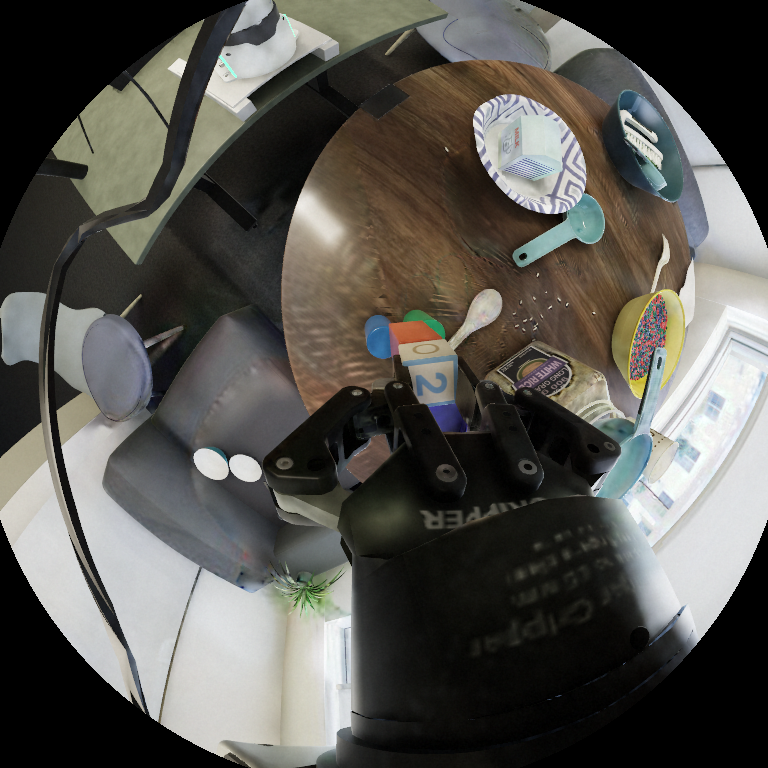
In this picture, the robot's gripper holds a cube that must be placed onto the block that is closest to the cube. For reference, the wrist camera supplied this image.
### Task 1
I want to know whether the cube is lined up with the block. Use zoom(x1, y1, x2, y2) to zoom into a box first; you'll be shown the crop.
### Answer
zoom(360, 310, 460, 410)
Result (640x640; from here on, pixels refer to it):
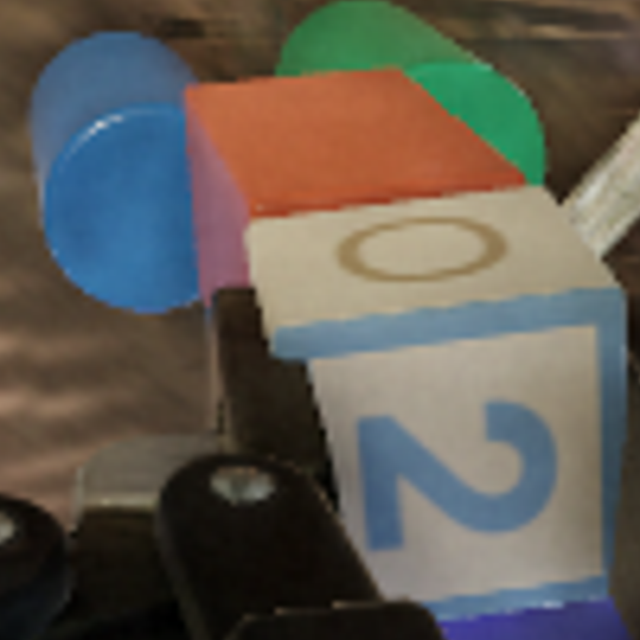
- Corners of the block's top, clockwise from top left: (247, 198), (531, 171), (534, 436), (266, 468)
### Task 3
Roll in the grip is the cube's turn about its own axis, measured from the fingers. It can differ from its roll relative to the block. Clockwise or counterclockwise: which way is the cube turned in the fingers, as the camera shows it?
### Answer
counterclockwise
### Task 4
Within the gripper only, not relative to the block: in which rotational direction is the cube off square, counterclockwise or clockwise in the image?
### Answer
Counterclockwise
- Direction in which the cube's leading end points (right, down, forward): [-0.02, -0.43, 0.90]
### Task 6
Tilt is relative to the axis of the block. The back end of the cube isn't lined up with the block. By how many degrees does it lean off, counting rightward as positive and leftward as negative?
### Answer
-4°
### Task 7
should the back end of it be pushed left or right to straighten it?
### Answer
right
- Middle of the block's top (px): (397, 322)
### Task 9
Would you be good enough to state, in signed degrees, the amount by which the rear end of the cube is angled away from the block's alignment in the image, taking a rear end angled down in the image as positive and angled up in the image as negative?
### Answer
+2°
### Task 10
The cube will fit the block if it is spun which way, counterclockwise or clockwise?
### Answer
clockwise
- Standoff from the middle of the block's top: 5 mm
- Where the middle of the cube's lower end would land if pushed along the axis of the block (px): (397, 324)
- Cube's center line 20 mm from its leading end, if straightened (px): (458, 414)
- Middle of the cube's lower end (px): (409, 341)
